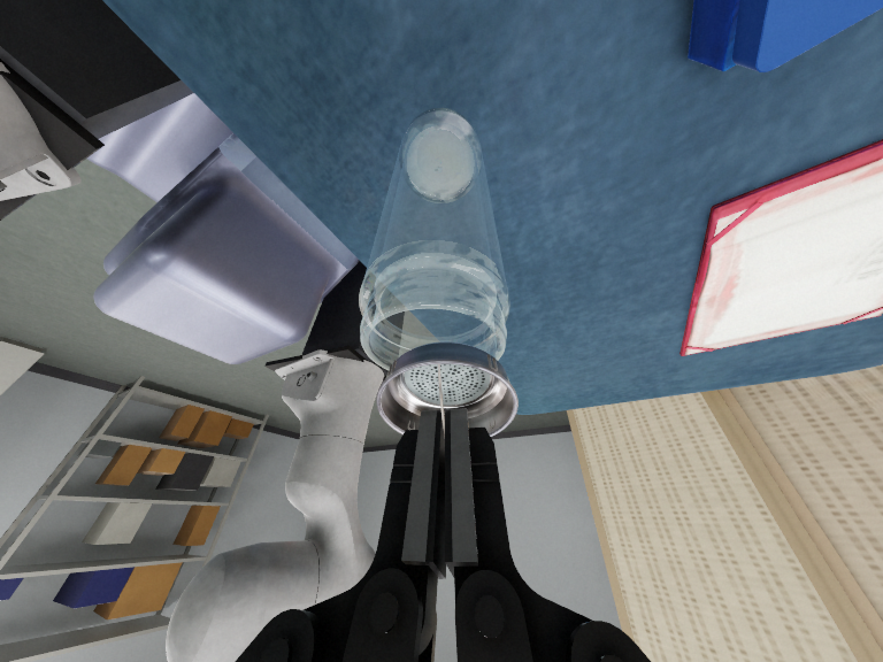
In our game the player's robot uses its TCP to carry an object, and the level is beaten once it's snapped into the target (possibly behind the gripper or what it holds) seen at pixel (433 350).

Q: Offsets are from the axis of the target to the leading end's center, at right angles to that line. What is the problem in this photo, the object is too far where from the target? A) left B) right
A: B
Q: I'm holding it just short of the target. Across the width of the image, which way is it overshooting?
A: To the right.
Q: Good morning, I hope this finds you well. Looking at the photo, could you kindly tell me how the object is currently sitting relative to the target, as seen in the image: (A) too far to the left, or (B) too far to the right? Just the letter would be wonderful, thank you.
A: B
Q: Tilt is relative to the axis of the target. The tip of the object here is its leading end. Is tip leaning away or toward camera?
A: away
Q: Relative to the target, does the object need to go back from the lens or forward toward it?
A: Forward toward the lens, 6.8 mm.
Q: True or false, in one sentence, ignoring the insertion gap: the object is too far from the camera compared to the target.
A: True, it is too far from the camera.
